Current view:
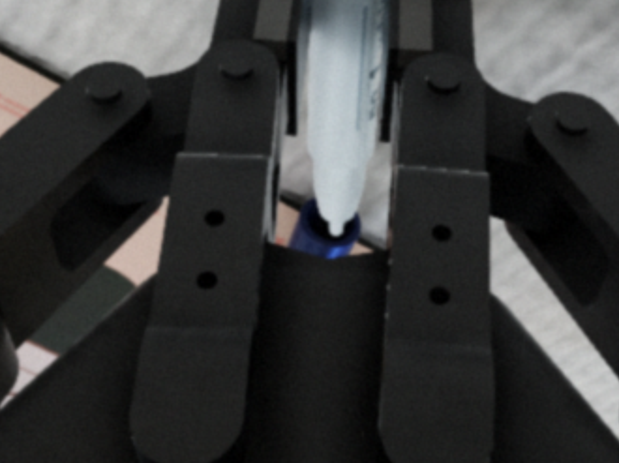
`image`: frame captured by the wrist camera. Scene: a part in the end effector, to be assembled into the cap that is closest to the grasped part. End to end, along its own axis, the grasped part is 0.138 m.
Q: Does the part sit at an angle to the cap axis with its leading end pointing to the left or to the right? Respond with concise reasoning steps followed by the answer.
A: Leading end at [336, 230]
50 mm back along its center line: [345, 58]
If it were straight, that would be at [406, 79]
The difference has a component of 64.6 px to the left
At about 5.31 px/mm, that's 64.6 / 5.31 = 12.2 mm
Its tail end leans asin(12.2 / 50) = 14° that way, so its leading end points to the right
Answer: right
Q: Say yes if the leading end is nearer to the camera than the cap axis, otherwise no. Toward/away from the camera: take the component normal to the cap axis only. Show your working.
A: Leading end at [336, 230], cap at [331, 220]
Gap along the axis ≈ 7.4 mm
Pushed straight in, it lands at [327, 249]
Its miss has a component of 27.7 px nearer to the camera
Scale that way ≈ 3.43 px/mm
Offset = 27.7 / 3.43 = 8.1 mm
Answer: yes
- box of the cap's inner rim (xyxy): [306, 200, 354, 241]
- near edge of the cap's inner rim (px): [322, 238]
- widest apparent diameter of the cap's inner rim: 50 px
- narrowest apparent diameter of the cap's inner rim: 39 px
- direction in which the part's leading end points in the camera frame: [-0.04, 0.71, 0.71]
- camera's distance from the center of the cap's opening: 25.0 cm
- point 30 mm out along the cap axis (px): [368, 138]
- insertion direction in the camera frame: [-0.27, 0.63, 0.73]
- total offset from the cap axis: 8.3 mm
